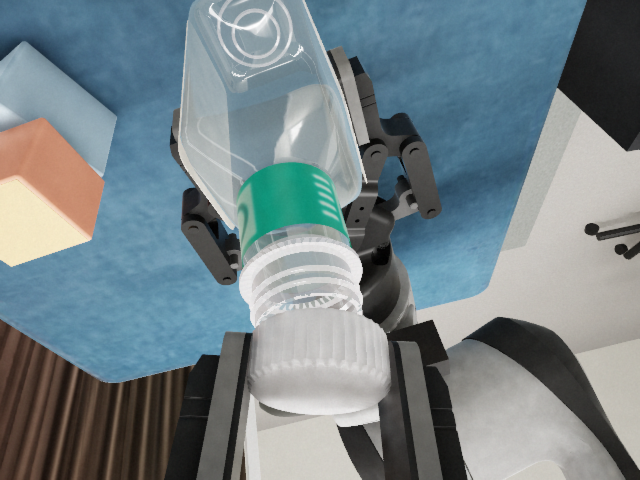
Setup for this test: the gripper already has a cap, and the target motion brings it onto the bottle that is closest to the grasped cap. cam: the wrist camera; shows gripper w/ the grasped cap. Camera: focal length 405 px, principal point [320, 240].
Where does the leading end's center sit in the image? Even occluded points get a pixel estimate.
[319, 341]
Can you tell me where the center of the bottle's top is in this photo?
[309, 323]
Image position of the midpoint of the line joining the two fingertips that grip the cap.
[318, 372]
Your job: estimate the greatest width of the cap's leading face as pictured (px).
136 px
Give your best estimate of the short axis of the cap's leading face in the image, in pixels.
63 px
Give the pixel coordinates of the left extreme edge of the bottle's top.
[256, 334]
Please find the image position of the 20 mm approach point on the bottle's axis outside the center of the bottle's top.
[323, 394]
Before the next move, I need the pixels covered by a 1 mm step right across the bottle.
3.6
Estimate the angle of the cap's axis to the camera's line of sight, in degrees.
63.9 deg
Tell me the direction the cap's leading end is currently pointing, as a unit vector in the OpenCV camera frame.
[0.01, -0.76, 0.65]
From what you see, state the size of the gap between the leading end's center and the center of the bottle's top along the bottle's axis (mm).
5.8 mm
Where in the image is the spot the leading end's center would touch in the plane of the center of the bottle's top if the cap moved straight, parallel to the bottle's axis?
[315, 323]
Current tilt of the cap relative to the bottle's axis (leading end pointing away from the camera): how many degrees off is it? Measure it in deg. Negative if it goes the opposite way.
1.1
